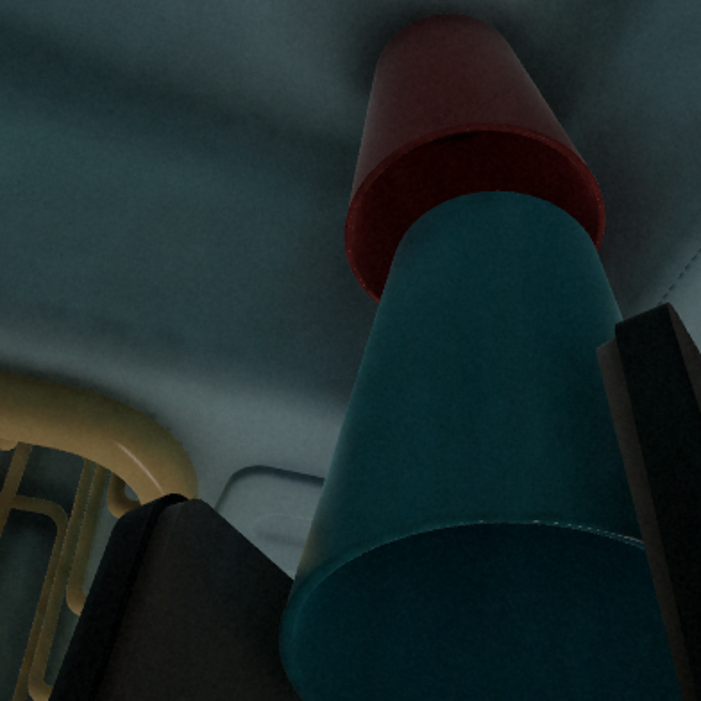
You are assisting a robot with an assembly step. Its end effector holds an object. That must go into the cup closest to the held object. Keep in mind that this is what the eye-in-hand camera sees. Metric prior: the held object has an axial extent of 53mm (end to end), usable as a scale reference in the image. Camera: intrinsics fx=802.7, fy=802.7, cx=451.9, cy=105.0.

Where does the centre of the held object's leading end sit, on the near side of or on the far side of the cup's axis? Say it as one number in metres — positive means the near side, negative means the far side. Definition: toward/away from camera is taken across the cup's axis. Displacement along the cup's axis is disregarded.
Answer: -0.0005

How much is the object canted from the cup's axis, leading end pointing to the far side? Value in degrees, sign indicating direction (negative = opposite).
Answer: 3

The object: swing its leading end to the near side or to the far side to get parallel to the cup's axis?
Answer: Near side

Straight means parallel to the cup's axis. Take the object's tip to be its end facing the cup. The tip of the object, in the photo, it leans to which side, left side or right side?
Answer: right

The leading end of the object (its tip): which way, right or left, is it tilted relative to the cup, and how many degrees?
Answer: Right, 7°

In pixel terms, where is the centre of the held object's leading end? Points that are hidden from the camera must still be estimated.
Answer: (495, 276)

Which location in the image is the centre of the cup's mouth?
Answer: (476, 236)

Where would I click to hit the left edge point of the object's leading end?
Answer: (393, 289)

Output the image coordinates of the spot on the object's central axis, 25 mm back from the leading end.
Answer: (499, 411)

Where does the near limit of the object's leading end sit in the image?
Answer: (479, 190)

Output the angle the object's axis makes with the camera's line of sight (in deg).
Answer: 40

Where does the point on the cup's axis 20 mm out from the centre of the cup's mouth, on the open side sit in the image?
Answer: (494, 329)

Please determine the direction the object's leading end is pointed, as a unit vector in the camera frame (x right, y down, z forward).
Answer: [0.03, -0.47, 0.88]

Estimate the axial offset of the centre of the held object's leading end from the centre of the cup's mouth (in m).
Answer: 0.0092

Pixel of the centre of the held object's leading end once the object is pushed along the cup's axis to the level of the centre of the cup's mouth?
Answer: (487, 237)
